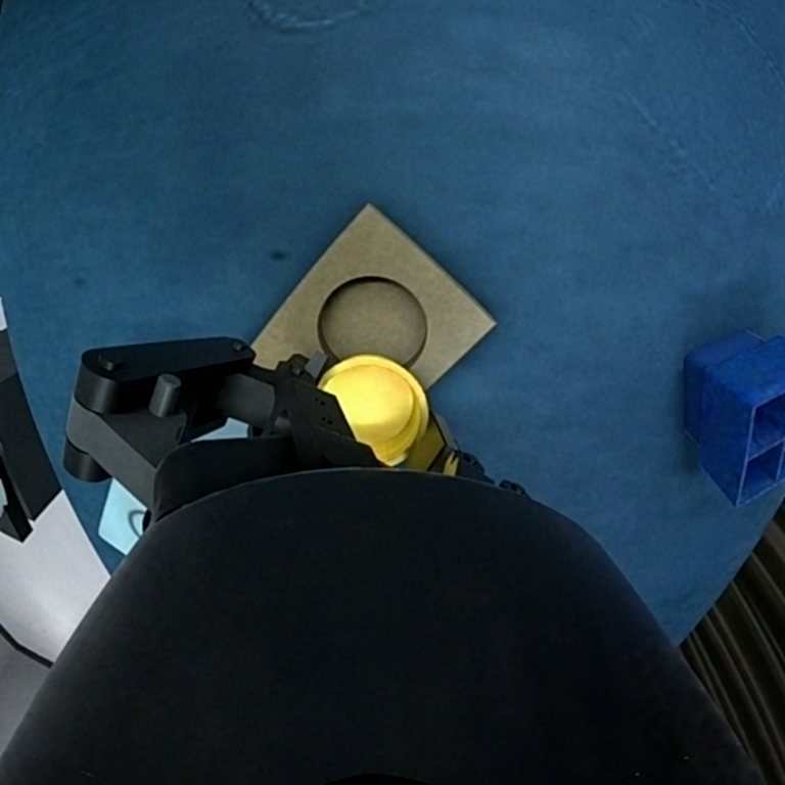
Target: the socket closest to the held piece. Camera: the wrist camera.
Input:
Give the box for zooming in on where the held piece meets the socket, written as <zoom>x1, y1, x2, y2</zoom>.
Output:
<zoom>170, 180, 570, 580</zoom>
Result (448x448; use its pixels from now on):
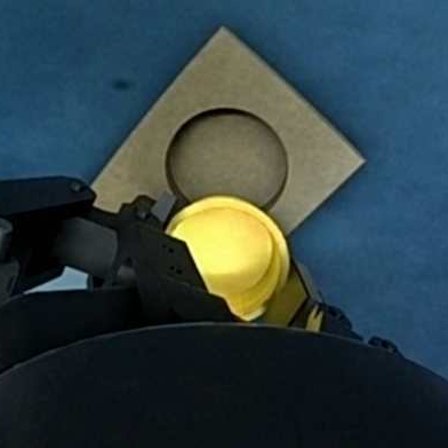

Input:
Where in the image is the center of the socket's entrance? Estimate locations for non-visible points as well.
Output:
(225, 169)

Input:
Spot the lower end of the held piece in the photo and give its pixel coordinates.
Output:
(221, 248)

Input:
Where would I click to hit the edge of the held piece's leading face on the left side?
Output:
(168, 237)

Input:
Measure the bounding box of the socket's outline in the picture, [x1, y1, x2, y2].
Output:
[164, 107, 288, 225]

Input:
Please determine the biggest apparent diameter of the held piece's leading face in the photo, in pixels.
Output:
108 px

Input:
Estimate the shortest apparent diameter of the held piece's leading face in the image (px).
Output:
102 px

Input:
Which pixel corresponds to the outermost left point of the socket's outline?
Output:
(165, 156)

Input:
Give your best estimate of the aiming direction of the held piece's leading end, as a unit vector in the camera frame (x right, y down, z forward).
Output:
[-0.04, -0.30, 0.95]

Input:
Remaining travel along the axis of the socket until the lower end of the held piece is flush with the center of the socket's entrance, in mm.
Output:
8 mm

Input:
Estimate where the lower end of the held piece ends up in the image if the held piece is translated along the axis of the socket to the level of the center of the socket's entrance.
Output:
(223, 239)

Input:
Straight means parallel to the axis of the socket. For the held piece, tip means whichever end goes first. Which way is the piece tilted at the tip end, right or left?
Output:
Left

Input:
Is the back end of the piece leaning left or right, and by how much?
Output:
Right, 2°

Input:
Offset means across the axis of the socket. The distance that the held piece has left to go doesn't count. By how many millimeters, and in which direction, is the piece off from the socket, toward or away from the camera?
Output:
29 mm away from the camera

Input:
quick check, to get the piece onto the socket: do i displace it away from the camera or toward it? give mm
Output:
toward the camera, 29 mm

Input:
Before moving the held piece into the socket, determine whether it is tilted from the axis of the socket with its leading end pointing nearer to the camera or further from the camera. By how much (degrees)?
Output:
further, 9°

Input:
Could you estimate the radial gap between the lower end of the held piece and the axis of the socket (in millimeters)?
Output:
29 mm
